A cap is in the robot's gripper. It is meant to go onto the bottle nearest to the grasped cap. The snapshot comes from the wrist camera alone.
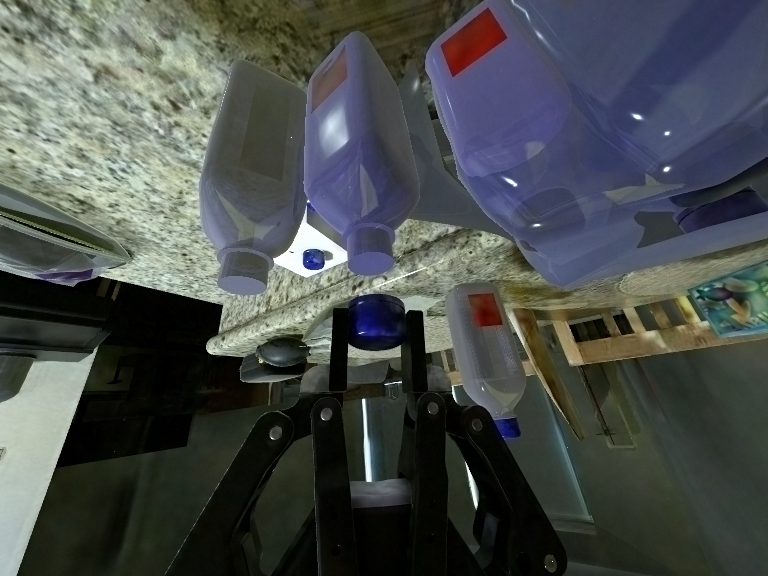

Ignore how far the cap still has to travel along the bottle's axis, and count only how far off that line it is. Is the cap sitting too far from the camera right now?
Yes

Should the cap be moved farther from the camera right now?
No

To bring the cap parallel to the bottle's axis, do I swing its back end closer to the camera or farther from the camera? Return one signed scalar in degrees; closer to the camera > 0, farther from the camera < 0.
-7

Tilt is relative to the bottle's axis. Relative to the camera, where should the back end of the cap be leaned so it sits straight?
Away from the camera

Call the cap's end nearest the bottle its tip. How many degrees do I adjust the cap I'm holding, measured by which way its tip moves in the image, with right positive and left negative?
-4°

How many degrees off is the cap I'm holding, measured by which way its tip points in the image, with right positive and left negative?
4°
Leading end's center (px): (375, 308)
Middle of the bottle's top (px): (371, 264)
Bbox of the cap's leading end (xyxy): [346, 293, 404, 320]
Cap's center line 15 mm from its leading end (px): (376, 335)
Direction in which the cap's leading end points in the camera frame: [-0.03, -0.85, 0.52]
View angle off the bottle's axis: 60°
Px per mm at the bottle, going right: 1.8

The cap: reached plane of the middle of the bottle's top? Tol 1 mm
No
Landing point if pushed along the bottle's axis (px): (371, 266)
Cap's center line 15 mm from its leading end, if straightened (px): (378, 336)
